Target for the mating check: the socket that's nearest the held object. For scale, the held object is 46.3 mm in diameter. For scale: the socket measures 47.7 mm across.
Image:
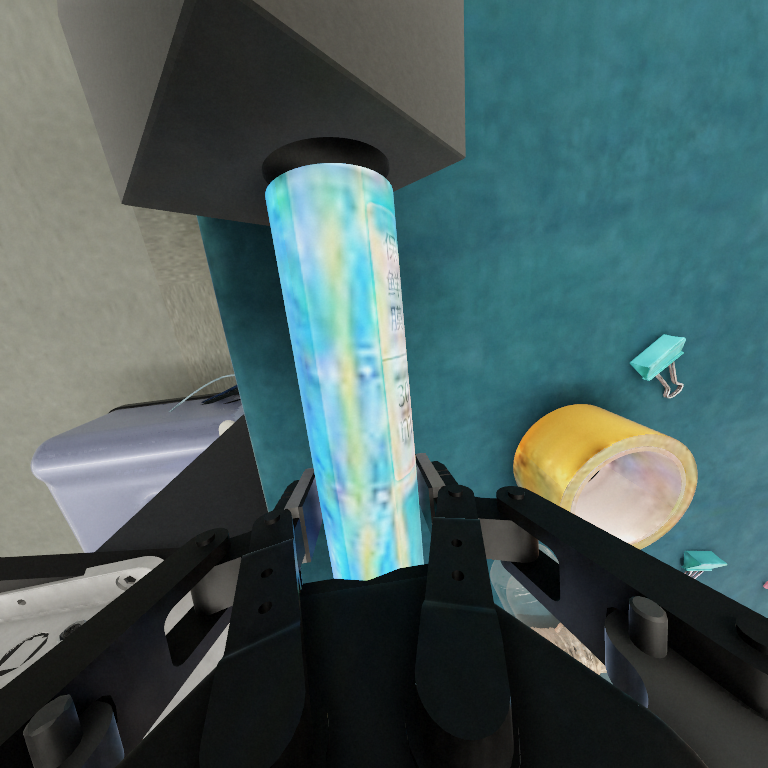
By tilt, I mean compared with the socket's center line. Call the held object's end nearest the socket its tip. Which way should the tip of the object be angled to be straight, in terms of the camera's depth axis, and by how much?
Toward the camera, 4°

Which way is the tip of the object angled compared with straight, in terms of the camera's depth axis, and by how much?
Away from the camera, 4°

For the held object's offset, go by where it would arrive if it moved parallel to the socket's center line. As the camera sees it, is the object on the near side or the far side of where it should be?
the near side

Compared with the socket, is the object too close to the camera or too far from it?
Too close
